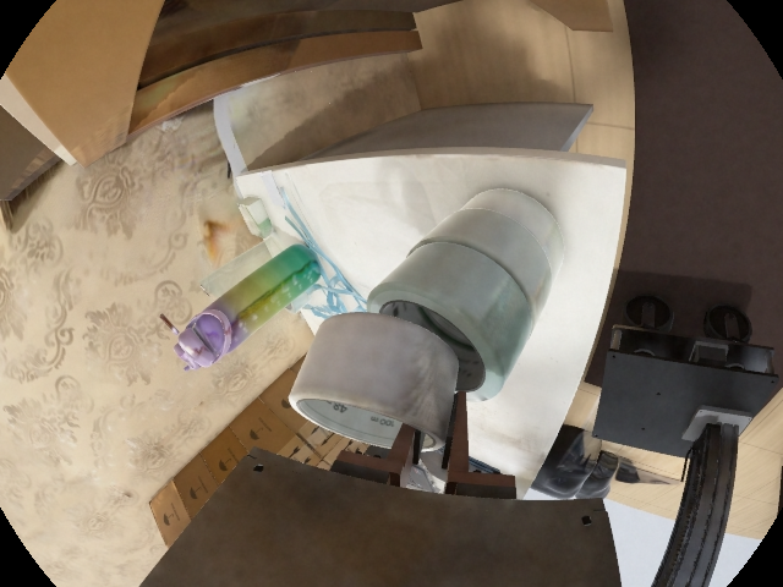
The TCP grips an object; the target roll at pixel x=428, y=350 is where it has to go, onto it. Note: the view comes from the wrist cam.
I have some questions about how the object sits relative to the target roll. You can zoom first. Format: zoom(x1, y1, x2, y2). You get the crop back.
zoom(190, 150, 540, 500)
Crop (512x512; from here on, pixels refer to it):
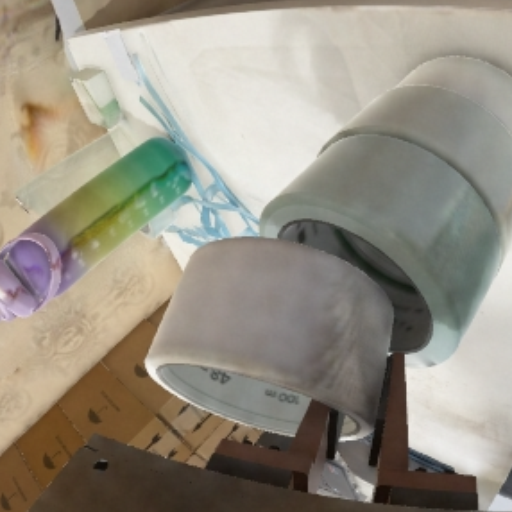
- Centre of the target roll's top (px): [349, 293]
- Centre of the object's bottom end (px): [287, 300]
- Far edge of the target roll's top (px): [316, 325]
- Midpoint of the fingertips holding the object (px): [367, 376]
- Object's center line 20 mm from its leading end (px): [275, 342]
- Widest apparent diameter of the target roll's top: 238 px
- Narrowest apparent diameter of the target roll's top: 117 px
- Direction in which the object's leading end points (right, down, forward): [0.24, -0.75, 0.62]
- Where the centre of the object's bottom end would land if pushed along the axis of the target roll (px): [315, 269]
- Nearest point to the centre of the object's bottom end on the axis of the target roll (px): [322, 325]
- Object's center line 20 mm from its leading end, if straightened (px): [257, 334]
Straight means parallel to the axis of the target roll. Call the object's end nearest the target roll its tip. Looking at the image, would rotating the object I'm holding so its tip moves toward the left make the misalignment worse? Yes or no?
Yes
